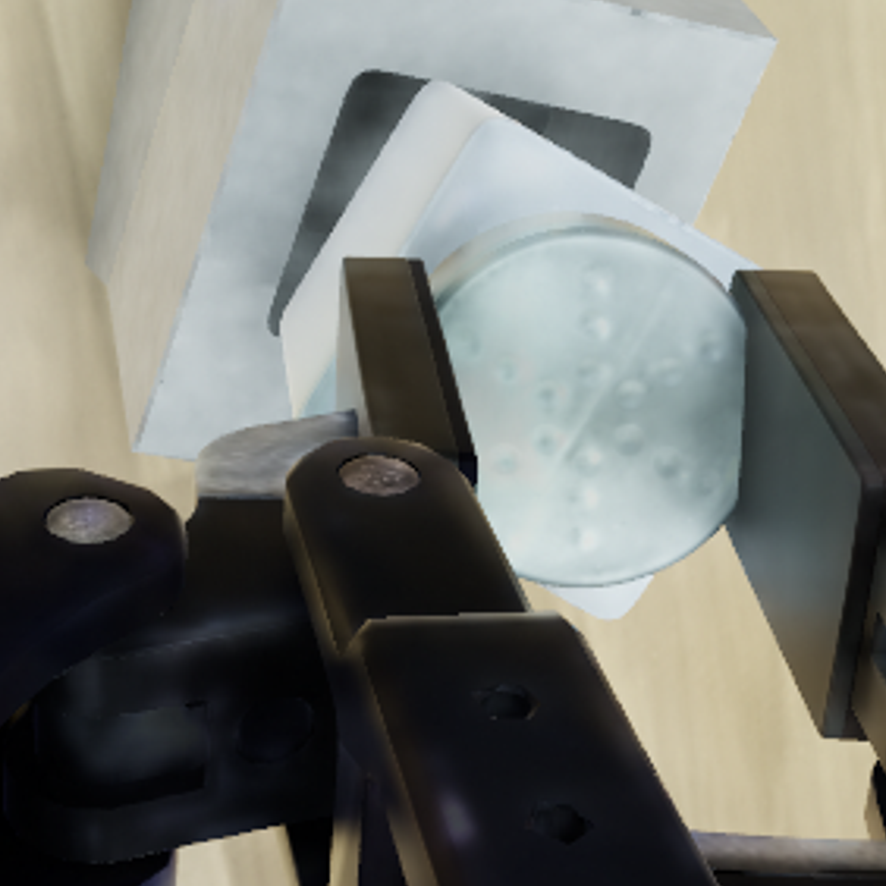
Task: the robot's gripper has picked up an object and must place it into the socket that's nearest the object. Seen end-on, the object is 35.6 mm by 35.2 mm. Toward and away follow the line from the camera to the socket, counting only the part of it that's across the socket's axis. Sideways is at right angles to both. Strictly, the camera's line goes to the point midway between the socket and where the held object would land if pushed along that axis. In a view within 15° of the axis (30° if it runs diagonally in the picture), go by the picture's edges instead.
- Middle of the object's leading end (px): (481, 279)
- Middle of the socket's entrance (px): (456, 234)
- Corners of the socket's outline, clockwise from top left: (355, 64), (660, 128), (547, 387), (260, 336)
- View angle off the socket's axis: 33.9 degrees
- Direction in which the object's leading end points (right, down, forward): [0.04, -0.11, 0.99]
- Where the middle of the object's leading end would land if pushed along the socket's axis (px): (460, 233)
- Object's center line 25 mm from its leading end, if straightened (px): (539, 406)
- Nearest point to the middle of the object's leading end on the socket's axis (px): (477, 279)
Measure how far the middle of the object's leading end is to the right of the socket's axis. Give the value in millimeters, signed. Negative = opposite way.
0.4
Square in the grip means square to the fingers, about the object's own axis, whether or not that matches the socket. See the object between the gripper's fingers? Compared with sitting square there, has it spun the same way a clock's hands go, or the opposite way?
It has spun the same way as a clock's hands, by 29.4°.
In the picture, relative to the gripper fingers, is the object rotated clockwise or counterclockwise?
It's rotated clockwise.
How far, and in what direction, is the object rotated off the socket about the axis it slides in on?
16.0 degrees clockwise
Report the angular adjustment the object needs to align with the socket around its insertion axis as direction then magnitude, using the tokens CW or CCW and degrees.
CCW 16.0
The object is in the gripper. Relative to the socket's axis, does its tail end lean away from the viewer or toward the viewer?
Toward
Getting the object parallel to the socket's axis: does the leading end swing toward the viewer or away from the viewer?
Toward
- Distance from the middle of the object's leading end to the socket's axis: 0.5 mm
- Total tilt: 23.7 degrees
